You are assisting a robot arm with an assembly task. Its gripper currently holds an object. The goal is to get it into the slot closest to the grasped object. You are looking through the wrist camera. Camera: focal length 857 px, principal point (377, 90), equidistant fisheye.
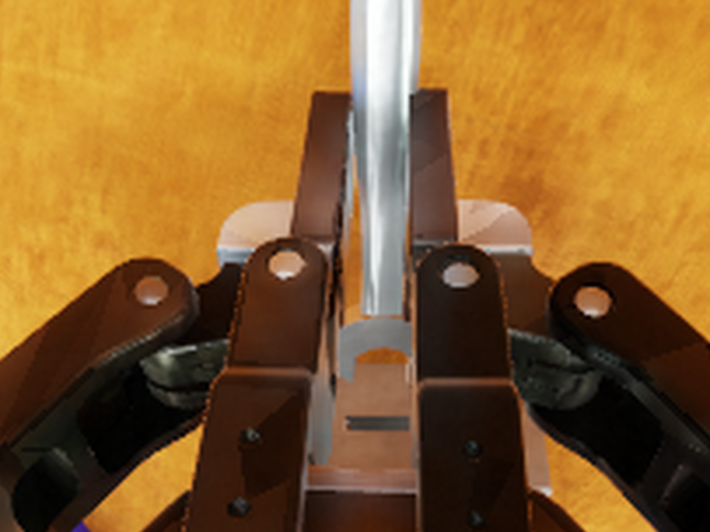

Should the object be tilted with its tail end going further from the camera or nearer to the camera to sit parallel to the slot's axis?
further
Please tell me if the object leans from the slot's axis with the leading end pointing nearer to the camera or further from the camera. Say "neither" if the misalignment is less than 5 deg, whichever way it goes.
further
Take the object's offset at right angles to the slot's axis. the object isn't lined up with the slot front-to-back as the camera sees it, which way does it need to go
back, away from the camera
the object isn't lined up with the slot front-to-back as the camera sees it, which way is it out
forward, toward the camera
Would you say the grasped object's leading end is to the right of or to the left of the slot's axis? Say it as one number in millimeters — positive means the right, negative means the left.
-4
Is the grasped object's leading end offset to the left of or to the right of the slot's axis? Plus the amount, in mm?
left, 4 mm
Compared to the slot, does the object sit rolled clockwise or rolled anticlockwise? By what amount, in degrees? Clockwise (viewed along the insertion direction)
anticlockwise, 3 deg
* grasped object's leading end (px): (383, 377)
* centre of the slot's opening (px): (398, 423)
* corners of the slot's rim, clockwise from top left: (345, 415), (452, 415), (452, 431), (343, 430)
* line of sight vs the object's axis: 34 deg
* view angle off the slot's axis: 40 deg
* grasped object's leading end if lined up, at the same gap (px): (397, 350)
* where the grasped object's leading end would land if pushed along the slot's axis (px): (385, 450)
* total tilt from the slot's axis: 8 deg
